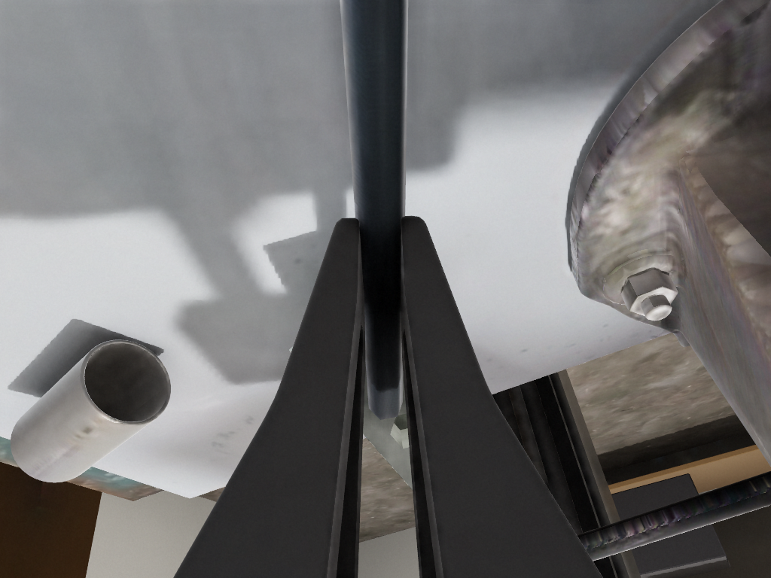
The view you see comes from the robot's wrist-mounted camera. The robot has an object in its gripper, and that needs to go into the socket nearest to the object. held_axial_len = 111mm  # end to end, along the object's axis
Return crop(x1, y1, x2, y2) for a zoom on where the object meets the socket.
crop(220, 280, 480, 540)
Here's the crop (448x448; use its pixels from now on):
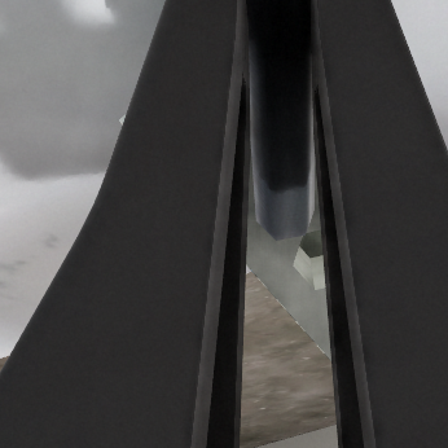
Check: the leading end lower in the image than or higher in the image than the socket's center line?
Higher
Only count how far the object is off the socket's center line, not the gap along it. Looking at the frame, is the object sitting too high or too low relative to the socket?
Too high
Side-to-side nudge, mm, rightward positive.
5.3 mm
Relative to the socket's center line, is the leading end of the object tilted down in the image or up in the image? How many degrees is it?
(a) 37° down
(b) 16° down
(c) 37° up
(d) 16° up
a
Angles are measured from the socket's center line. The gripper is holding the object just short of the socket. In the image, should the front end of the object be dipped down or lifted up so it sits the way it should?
up
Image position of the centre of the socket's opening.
[325, 258]
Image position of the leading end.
[285, 216]
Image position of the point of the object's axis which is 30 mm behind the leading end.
[281, 68]
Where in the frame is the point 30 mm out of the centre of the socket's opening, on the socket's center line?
[336, 302]
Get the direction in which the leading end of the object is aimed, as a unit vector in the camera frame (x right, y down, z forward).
[0.02, 0.67, 0.74]
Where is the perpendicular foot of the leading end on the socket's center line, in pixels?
[327, 265]
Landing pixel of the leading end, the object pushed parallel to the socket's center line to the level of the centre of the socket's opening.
[285, 211]
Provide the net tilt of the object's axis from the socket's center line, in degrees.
37°
